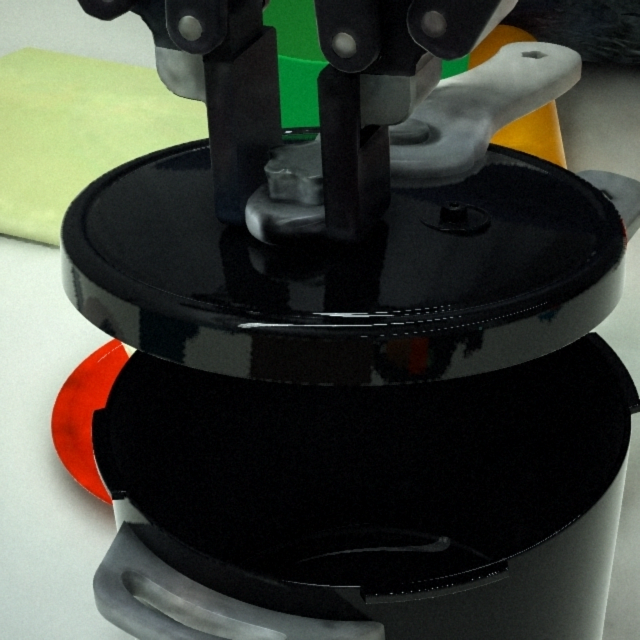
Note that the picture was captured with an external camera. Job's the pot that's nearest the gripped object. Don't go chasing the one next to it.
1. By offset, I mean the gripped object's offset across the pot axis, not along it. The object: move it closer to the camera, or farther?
Closer
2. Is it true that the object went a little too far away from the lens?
Yes
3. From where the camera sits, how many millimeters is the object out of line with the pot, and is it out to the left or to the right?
5 mm, to the left
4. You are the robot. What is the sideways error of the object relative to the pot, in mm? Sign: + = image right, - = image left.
-5 mm
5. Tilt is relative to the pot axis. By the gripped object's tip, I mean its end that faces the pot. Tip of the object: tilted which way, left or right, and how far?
2° to the left
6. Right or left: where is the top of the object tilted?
right
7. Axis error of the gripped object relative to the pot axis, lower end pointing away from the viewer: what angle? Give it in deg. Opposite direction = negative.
-10
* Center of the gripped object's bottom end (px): (342, 265)
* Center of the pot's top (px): (366, 408)
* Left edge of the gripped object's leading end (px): (63, 262)
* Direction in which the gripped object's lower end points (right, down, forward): [-0.01, 0.91, 0.41]
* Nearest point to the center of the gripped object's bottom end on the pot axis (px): (365, 330)
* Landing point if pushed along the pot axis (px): (344, 340)
